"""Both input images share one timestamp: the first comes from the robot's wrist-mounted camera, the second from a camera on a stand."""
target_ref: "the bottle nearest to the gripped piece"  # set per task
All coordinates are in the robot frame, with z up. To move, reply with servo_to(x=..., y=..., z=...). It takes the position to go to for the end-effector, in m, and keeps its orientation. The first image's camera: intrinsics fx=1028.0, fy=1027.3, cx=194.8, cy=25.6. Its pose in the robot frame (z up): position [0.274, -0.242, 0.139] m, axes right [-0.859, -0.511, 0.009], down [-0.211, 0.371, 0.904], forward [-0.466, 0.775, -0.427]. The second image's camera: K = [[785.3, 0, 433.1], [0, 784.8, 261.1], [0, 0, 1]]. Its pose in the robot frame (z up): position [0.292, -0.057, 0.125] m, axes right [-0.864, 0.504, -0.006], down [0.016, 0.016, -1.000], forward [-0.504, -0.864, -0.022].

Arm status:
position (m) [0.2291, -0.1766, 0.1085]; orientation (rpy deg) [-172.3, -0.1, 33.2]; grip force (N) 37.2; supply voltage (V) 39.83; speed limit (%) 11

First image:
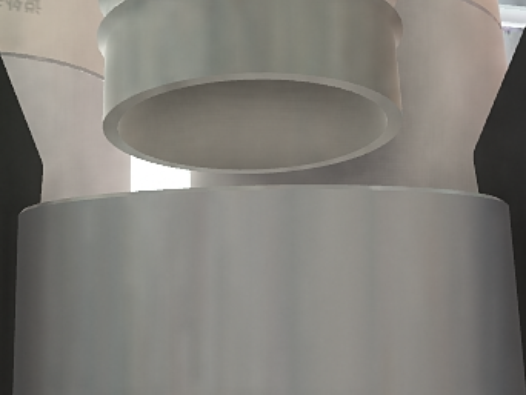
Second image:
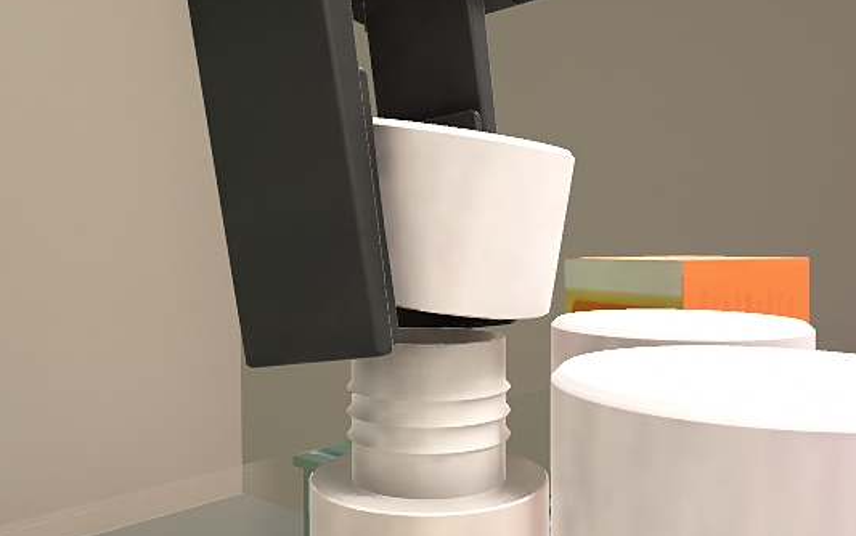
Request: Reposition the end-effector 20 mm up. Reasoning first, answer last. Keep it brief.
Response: Now at [0.2291, -0.1766, 0.1085]
Move by [0.0000, 0.0000, 0.0200]
x: 0.2291 + 0.0000 = 0.2291
y: -0.1766 + 0.0000 = -0.1766
z: 0.1085 + 0.0200 = 0.1285
So: servo_to(x=0.2291, y=-0.1766, z=0.1285)

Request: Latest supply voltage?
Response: 39.83 V
